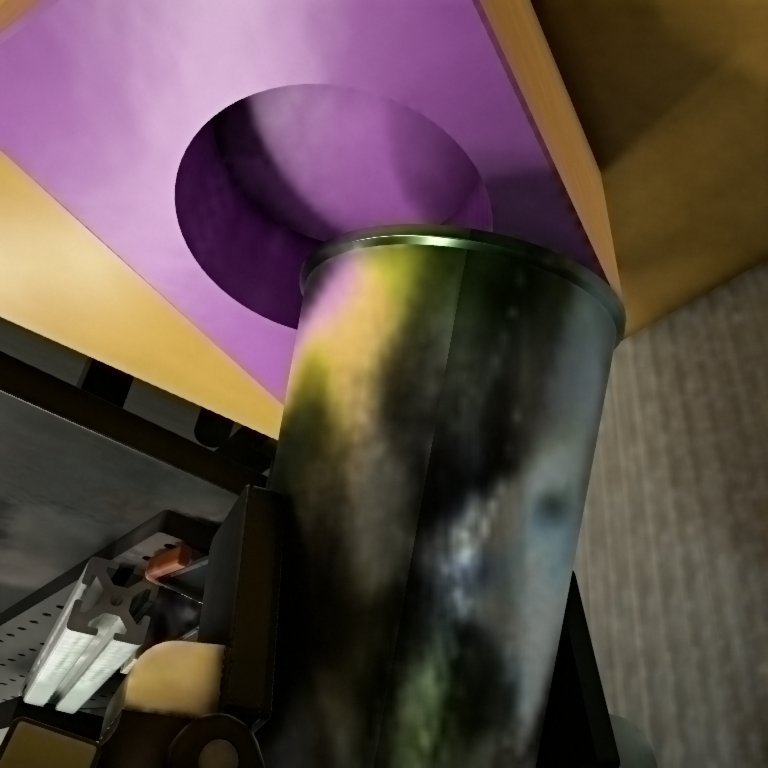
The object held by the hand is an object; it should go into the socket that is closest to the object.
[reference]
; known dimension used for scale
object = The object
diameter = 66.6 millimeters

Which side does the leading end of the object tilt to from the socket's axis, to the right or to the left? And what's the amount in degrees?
Right, 6 deg
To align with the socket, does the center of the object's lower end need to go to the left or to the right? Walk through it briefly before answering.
Leading end at (458, 309), socket at (333, 232)
Gap along the axis ≈ 14.0 mm
Pushed straight in, it lands at (459, 263)
Its miss has a component of 127.8 px to the right
Scale that way ≈ 4.6 px/mm
Offset = 127.8 / 4.6 = 27.8 mm
Final answer: Left
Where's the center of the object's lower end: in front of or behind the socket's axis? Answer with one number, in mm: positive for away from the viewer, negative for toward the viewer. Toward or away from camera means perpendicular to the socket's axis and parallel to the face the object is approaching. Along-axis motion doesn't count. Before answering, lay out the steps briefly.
Leading end at (458, 309), socket at (333, 232)
Gap along the axis ≈ 14.0 mm
Pushed straight in, it lands at (459, 263)
Its miss has a component of 18.7 px away from the viewer
Scale that way ≈ 3.5 px/mm
Offset = 18.7 / 3.5 = 5.3 mm
Final answer: 5.3
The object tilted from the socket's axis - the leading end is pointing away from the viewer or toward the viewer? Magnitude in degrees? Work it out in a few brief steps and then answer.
If it were straight, the object would be seen about 46° from end-on
It's seen about 66° from end-on
Its tail end leans 66 - 46 = 20° away from the viewer, so its leading end points toward the viewer
Final answer: Toward, 20 deg
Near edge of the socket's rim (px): (334, 84)
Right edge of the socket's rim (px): (490, 248)
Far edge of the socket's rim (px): (332, 336)
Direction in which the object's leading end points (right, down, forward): [0.19, -0.94, 0.29]
